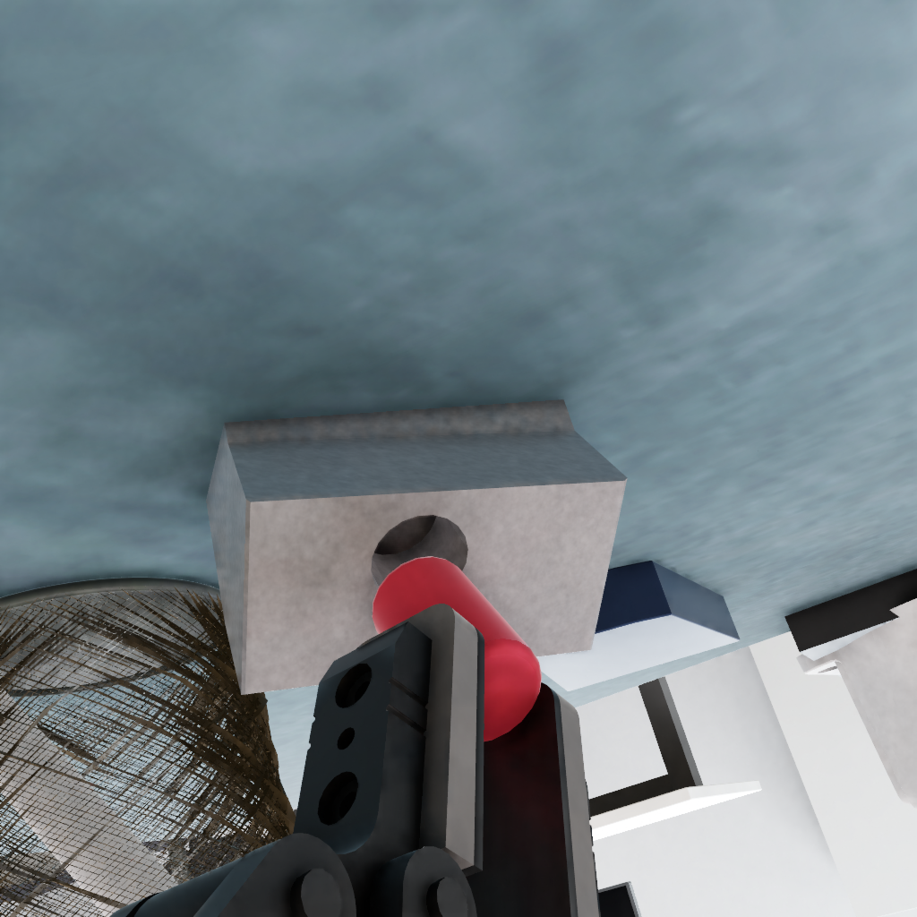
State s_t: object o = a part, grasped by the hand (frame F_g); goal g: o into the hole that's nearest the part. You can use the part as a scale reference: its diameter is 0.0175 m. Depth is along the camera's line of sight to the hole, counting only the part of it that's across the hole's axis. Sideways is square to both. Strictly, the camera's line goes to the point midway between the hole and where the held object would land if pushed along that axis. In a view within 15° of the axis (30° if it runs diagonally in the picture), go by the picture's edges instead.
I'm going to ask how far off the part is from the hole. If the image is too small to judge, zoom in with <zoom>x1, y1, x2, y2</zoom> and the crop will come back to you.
<zoom>270, 450, 580, 760</zoom>
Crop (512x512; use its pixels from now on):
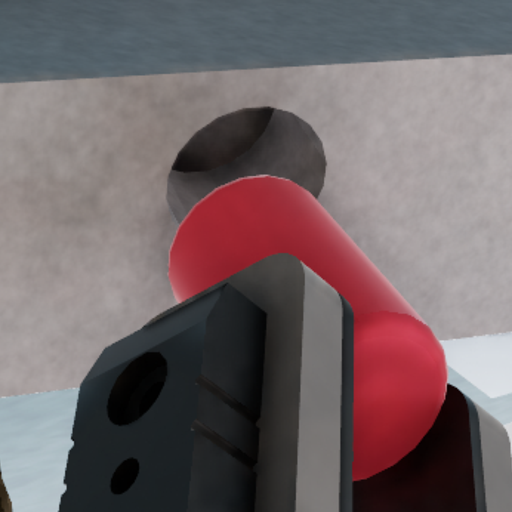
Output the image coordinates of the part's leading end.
[244, 246]
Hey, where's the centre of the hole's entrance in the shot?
[247, 180]
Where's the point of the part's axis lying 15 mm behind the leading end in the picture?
[302, 322]
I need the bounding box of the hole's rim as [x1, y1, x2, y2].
[166, 106, 326, 252]
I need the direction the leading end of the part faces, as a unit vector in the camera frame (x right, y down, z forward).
[-0.41, -0.36, 0.84]
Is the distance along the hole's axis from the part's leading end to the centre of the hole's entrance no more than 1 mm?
no
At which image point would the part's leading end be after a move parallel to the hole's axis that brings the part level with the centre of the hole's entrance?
[219, 201]
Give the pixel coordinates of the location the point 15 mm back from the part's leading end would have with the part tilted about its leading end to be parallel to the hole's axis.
[291, 331]
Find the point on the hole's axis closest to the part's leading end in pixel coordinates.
[273, 225]
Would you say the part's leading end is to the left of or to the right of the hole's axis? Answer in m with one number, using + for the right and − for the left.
-0.0038
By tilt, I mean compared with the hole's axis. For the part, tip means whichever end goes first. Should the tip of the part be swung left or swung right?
It should be swung right.
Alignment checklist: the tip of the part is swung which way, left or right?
left
